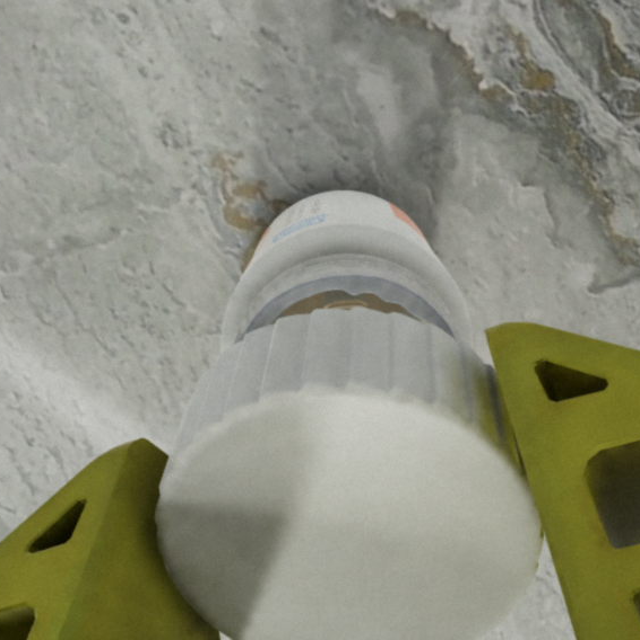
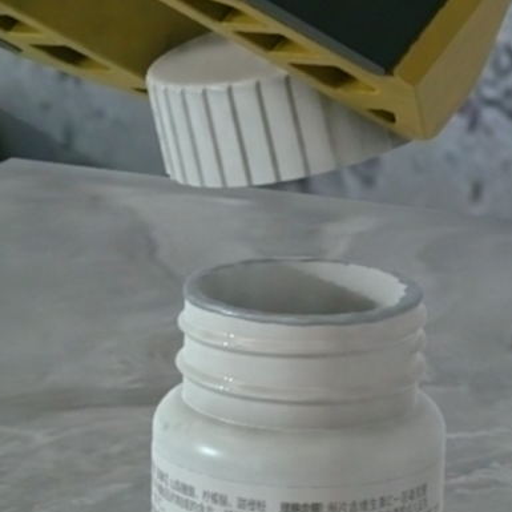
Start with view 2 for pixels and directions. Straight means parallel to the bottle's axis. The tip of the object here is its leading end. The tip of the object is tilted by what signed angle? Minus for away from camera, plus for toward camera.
-2°
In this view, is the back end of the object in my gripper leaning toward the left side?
Yes
